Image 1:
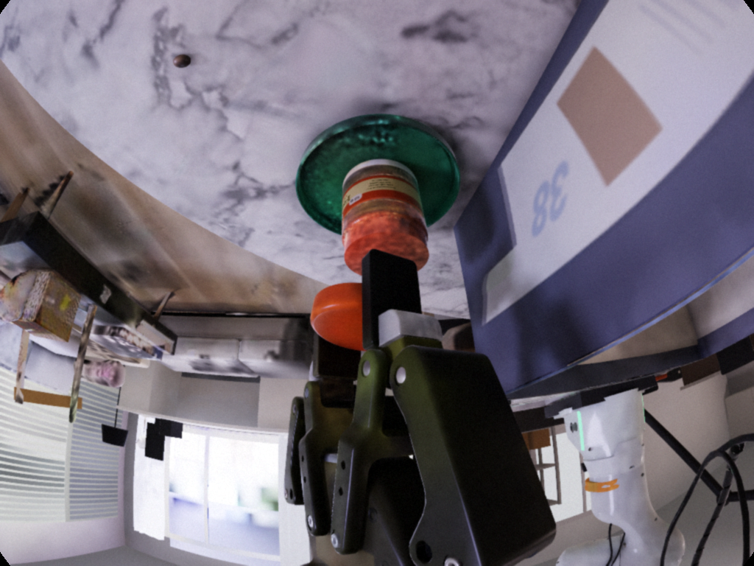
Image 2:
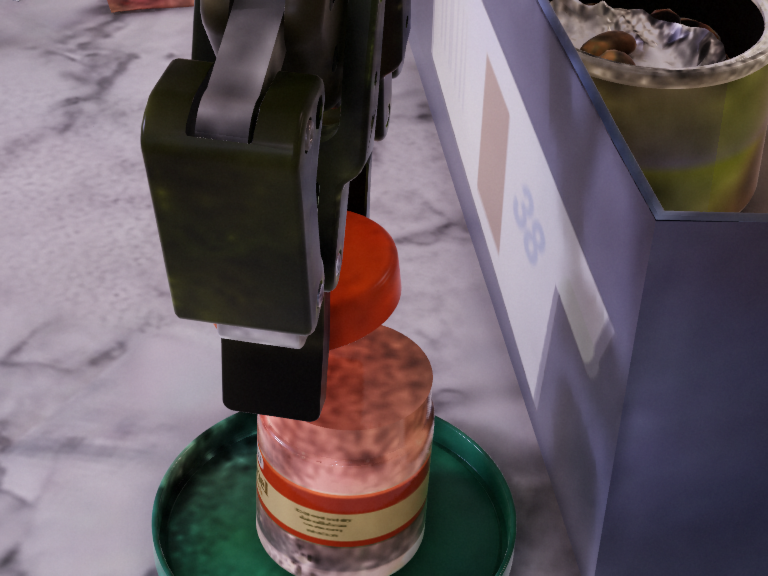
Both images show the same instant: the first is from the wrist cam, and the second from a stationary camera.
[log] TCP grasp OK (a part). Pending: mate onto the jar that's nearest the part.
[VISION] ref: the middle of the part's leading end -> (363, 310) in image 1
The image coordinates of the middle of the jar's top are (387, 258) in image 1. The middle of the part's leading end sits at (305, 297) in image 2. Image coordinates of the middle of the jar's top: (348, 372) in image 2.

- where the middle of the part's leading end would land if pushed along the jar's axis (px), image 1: (362, 260)
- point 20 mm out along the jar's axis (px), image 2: (350, 305)
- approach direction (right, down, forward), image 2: [-0.04, 0.79, 0.61]
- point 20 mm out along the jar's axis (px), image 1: (389, 297)

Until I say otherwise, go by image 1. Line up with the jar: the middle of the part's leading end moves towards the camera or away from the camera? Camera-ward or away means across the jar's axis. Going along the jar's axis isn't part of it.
towards

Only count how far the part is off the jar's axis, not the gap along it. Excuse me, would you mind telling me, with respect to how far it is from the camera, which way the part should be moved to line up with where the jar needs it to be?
Nearer the camera
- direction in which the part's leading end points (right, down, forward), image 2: [0.11, 0.81, 0.58]

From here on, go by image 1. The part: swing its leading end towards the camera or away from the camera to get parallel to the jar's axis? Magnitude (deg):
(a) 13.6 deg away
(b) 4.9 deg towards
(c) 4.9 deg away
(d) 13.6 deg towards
b

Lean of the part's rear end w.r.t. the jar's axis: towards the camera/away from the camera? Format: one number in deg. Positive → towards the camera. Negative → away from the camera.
4.9

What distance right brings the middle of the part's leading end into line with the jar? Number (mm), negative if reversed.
11.2

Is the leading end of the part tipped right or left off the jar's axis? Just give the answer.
right
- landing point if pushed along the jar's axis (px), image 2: (304, 384)
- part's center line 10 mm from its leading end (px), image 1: (360, 332)

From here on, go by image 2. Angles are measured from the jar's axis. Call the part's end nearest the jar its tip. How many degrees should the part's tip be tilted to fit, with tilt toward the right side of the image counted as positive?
-8.6°

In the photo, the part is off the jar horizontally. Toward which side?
The left side

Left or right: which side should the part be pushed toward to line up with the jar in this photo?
right
